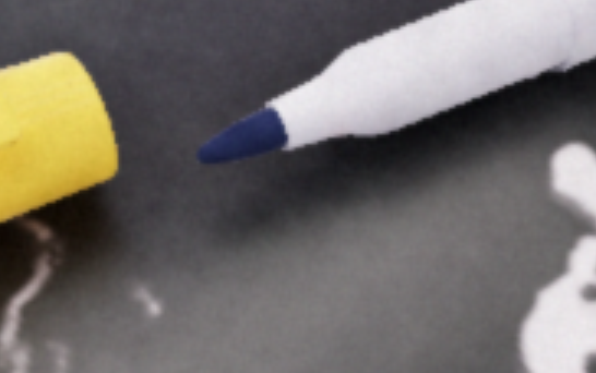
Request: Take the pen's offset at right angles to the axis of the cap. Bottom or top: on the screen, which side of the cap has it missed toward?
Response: bottom
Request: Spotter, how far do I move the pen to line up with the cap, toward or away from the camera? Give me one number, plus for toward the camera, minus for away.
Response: -4.8 mm
